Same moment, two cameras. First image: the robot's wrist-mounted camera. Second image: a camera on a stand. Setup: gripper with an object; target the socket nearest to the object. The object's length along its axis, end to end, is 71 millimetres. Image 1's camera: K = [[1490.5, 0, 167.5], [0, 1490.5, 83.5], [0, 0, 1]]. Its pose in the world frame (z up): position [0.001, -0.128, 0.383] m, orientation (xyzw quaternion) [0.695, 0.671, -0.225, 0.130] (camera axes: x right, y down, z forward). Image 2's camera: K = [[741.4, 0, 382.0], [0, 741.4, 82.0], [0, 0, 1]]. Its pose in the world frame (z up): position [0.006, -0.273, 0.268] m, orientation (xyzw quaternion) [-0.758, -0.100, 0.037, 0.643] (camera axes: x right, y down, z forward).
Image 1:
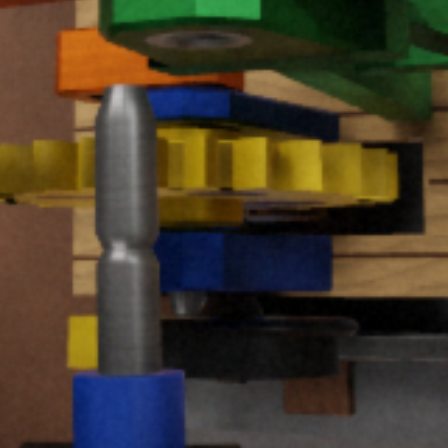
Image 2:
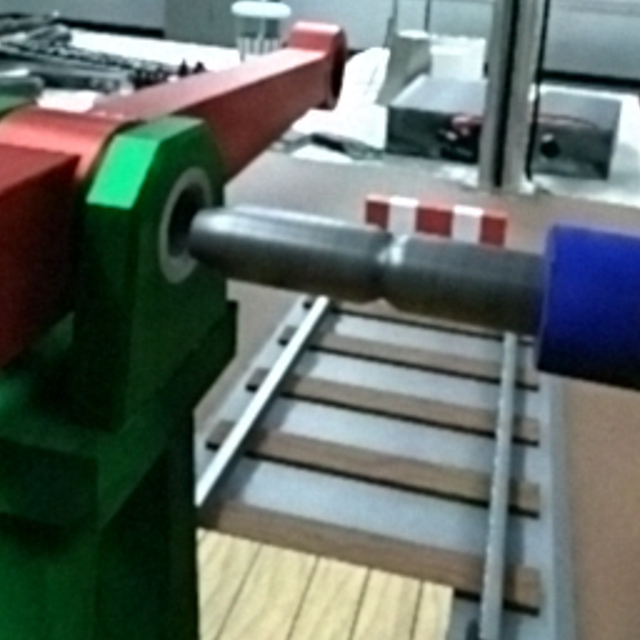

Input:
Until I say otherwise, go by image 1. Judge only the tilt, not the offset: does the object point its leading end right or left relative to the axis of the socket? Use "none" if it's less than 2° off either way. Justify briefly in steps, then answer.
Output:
Leading end at (124, 86)
30 mm back along its center line: (129, 359)
If it were straight, that would be at (124, 359)
The difference has a component of 4.8 px right
At about 9.16 px/mm, that's 4.8 / 9.16 = 0.5 mm
Its tail end leans asin(0.5 / 30) = 1° that way, so its leading end points left
Final answer: none
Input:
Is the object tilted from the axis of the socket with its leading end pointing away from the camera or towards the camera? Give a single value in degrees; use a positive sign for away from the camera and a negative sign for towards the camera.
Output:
-1
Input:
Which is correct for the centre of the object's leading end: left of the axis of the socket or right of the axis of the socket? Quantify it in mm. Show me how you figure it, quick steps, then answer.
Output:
Leading end at (124, 86), socket at (198, 39)
Gap along the axis ≈ 5.1 mm
Pushed straight in, it lands at (125, 41)
Its miss has a component of 73.5 px left
Scale that way ≈ 8.96 px/mm
Offset = 73.5 / 8.96 = 8.2 mm
Final answer: 8.2 mm left
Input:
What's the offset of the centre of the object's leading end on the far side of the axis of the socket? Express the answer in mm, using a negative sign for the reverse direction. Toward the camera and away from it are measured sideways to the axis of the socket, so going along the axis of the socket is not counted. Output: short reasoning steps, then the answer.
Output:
Image 1: leading end at (124, 86), socket at (198, 39)
Image 2: leading end at (198, 234), socket at (185, 223)
Let g be the gap along the axis, d the offset away from image 1's camera, and s the offset to the right in image 1
s ≈ -8.2 mm
In image 1 it looks 5.3 mm out along the axis: 0.99 g + 0.16 d = 5.3
In image 2 it looks 0.8 mm across the axis (down is positive): 0.99 d + 0.11 s = 0.8
Solving: g = 5.1 mm, d = 1.7 mm
Final answer: 1.7
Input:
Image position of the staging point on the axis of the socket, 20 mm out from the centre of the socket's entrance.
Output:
(199, 220)
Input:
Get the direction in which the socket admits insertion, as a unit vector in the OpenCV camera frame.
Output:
[0.00, -0.99, 0.13]
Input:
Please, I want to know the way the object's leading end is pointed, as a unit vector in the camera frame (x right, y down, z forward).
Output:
[-0.02, -0.99, 0.12]
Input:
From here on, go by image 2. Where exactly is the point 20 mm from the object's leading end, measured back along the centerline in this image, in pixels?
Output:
(410, 272)
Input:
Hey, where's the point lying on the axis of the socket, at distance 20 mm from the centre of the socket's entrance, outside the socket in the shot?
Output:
(371, 252)
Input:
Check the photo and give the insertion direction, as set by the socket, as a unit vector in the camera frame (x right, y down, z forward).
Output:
[-0.98, -0.11, 0.18]
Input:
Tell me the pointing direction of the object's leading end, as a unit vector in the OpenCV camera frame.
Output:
[-0.98, -0.13, 0.17]
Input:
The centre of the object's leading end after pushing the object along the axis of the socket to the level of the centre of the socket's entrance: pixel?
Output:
(148, 226)
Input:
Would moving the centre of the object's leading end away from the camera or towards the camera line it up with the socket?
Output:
away
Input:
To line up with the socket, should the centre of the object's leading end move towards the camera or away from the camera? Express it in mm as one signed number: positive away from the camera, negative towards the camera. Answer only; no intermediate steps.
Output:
8.3
